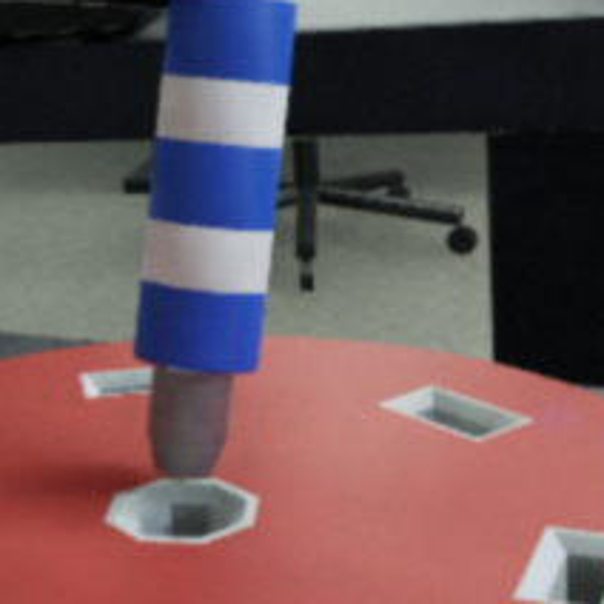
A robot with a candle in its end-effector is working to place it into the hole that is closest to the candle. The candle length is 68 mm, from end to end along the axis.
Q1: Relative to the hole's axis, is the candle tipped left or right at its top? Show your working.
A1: Leading end at (182, 472)
30 mm back along its center line: (214, 172)
If it were straight, that would be at (159, 179)
The difference has a component of 56.2 px right
At about 10.51 px/mm, that's 56.2 / 10.51 = 5.3 mm
Its top leans asin(5.3 / 30) = 10° that way, so its leading end points left
=> right
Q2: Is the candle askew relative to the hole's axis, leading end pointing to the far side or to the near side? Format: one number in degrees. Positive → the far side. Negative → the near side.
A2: -10
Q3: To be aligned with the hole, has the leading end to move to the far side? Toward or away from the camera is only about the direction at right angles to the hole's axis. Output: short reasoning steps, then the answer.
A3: Leading end at (182, 472), hole at (181, 509)
Gap along the axis ≈ 1.7 mm
Pushed straight in, it lands at (183, 488)
Its miss has a component of 21.3 px to the far side
Scale that way ≈ 4.35 px/mm
Offset = 21.3 / 4.35 = 4.9 mm
=> no
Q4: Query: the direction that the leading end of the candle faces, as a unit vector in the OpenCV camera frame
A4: [-0.09, 0.99, 0.06]
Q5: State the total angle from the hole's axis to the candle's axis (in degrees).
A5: 14°
